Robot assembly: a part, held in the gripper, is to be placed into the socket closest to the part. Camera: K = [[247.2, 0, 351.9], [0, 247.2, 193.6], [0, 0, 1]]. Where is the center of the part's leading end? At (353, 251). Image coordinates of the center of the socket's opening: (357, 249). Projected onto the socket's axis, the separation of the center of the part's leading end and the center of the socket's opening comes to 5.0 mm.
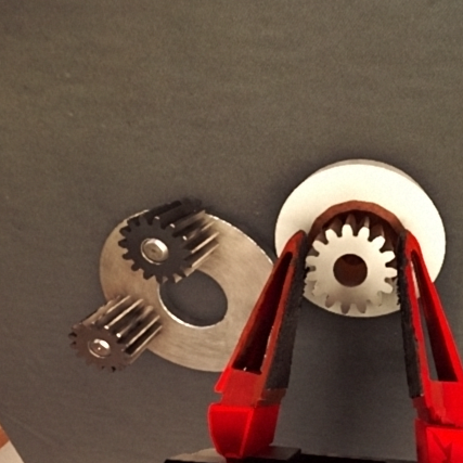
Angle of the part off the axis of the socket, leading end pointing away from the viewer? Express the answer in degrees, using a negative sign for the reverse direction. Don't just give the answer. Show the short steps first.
If it were straight, the part would be seen about 31° from end-on
It's seen about 19° from end-on
Its tail end leans 31 - 19 = 12° toward the viewer, so its leading end points away from the viewer
Answer: +12
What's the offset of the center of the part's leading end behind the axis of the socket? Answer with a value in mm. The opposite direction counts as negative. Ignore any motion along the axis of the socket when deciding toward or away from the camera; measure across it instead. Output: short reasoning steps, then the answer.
Leading end at (353, 251), socket at (357, 249)
Gap along the axis ≈ 5.0 mm
Pushed straight in, it lands at (354, 247)
Its miss has a component of 1.1 px toward the viewer
Scale that way ≈ 1.56 px/mm
Offset = 1.1 / 1.56 = 0.7 mm
Answer: -0.7
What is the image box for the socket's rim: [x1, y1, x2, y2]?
[316, 209, 400, 284]
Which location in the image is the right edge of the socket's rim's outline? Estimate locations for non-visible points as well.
(399, 254)
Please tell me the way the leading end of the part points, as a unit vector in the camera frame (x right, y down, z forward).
[0.07, -0.10, 0.99]
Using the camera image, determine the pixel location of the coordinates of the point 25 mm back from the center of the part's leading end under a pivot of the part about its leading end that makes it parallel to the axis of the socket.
(349, 280)
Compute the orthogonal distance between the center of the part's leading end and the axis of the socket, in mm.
2.1 mm
